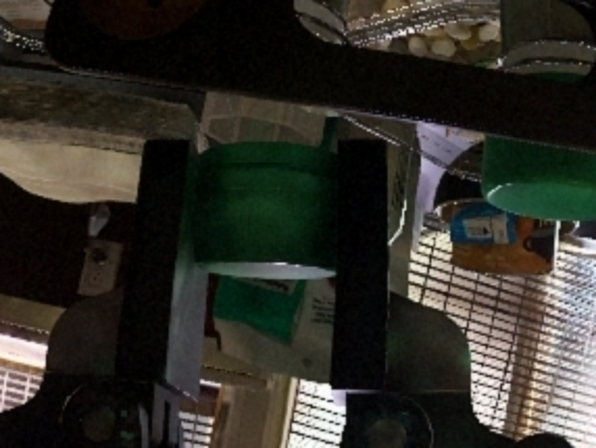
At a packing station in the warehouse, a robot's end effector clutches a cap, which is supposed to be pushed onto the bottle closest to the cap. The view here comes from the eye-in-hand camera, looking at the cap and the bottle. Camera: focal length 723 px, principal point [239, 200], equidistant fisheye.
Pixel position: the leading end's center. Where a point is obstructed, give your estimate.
[272, 162]

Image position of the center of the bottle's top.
[259, 136]

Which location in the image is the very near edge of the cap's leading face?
[277, 140]

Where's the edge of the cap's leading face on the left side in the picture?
[197, 158]

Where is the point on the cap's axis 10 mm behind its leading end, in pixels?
[269, 221]

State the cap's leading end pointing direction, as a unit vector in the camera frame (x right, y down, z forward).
[0.05, -0.98, 0.21]

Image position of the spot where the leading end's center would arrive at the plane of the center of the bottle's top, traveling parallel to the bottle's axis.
[276, 142]

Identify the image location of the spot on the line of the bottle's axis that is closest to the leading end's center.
[255, 156]

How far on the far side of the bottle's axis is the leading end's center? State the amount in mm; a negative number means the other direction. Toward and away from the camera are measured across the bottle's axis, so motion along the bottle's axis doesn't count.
1.6

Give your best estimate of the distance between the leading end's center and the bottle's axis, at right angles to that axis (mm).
3.4

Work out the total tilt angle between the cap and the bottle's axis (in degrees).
7.8
